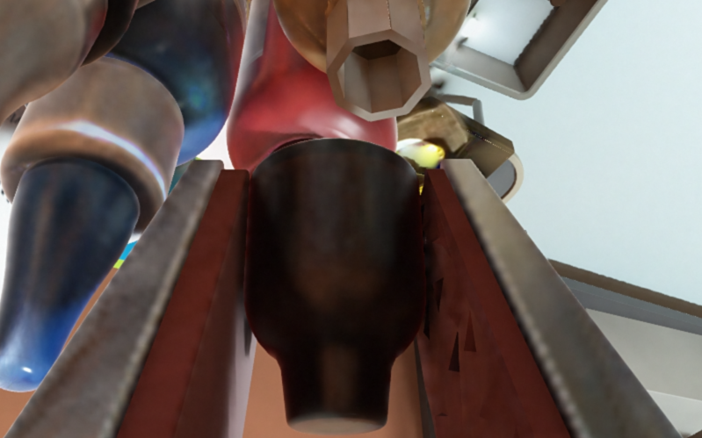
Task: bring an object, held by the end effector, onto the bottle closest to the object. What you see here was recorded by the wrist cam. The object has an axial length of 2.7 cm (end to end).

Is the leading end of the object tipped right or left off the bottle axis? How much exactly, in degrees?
Right, 1°

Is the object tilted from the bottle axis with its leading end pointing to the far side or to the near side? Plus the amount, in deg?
Near side, 14°

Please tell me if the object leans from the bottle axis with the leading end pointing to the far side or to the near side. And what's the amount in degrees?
Near side, 14°

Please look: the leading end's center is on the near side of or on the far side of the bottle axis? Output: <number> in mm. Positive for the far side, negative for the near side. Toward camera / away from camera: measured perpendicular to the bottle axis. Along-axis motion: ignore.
-0.9

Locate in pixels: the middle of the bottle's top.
[379, 78]

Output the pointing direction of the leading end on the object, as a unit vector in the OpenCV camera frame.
[-0.01, -0.89, 0.45]

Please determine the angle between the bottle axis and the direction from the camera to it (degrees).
34°

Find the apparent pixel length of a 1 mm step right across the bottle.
7.2

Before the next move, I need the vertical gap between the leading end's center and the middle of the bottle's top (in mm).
22.8 mm

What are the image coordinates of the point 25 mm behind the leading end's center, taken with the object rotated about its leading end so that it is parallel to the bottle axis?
[334, 380]

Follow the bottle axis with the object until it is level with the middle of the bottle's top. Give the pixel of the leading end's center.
[334, 75]
